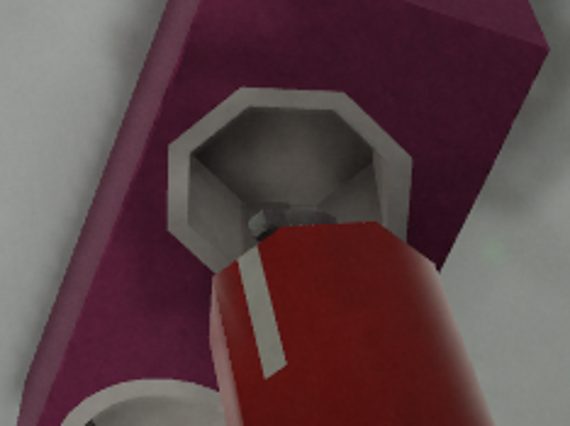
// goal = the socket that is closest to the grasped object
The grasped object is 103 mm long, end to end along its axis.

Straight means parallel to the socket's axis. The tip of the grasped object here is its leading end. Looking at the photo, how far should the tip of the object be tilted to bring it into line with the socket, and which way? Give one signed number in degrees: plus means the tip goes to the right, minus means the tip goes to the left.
8.7°

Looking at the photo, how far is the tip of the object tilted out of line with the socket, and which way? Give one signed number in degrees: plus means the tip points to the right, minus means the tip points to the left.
-8.7°

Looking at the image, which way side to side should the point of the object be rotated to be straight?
Right

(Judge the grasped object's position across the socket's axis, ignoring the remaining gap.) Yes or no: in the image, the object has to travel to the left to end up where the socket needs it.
Yes

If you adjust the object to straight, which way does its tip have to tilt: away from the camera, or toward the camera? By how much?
Away from the camera, 13.6 degrees

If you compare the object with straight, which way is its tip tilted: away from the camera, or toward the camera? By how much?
Toward the camera, 13.6 degrees

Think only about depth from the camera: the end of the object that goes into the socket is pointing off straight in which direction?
Toward the camera

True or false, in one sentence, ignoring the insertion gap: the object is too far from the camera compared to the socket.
False, it is not too far from the camera.

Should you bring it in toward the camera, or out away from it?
Out away from it

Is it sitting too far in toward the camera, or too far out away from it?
Too far in toward the camera
